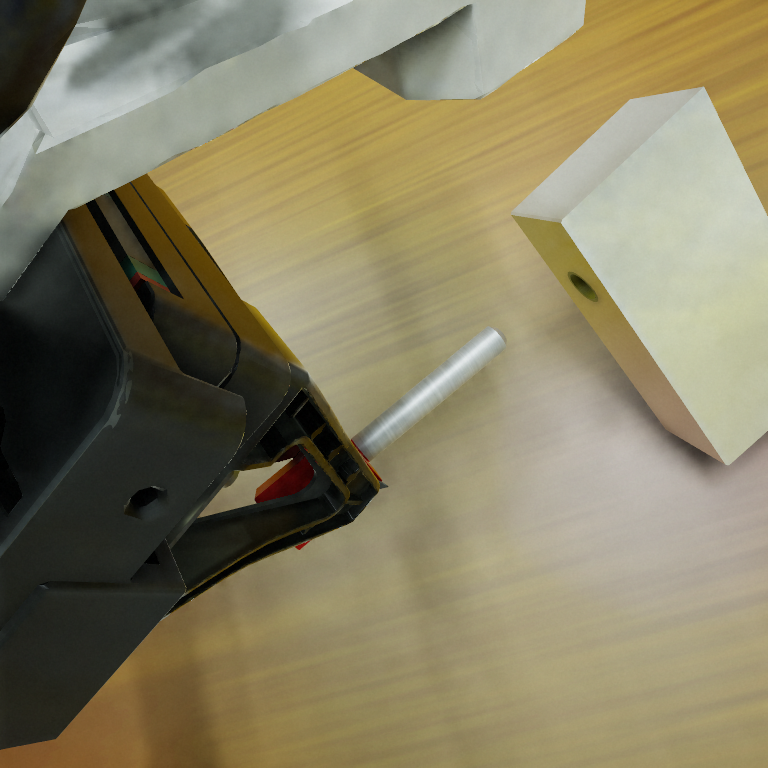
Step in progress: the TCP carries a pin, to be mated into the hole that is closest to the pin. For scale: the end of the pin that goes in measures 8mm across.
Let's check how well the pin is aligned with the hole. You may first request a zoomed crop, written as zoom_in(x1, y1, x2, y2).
zoom_in(420, 180, 660, 420)
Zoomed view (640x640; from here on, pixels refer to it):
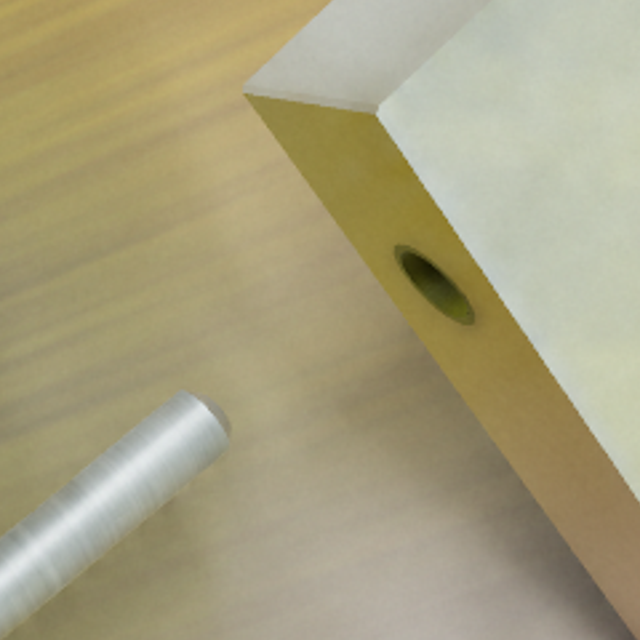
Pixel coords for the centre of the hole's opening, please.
[433, 285]
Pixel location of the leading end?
[214, 411]
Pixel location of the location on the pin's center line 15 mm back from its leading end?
[103, 503]
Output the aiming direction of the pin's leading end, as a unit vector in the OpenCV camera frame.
[0.77, -0.63, 0.08]
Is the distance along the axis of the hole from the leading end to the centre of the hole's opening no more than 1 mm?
No
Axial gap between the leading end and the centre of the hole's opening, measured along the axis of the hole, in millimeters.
21.9 mm
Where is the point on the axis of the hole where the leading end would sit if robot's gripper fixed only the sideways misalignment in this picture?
[264, 442]
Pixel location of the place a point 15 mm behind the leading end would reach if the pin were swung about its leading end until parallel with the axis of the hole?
[107, 511]
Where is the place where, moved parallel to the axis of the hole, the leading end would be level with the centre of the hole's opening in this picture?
[373, 264]
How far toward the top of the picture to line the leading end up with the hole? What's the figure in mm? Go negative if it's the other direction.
-5.6
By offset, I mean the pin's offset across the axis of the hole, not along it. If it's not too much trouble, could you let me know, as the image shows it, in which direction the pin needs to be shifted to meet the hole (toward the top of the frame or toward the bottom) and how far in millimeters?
Toward the bottom of the frame, 5.6 mm
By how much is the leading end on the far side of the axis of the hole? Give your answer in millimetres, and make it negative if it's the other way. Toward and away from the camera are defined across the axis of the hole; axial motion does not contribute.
9.6
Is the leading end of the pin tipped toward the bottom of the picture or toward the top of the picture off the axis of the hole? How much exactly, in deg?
3 degrees down
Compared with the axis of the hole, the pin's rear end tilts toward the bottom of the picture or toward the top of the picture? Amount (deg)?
3 degrees up
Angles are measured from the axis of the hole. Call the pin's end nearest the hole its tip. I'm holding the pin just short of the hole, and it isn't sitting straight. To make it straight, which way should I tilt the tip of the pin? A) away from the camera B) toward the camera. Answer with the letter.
B
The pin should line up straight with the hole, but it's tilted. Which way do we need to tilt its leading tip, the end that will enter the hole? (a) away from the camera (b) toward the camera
b
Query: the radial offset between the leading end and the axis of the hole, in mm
11.1
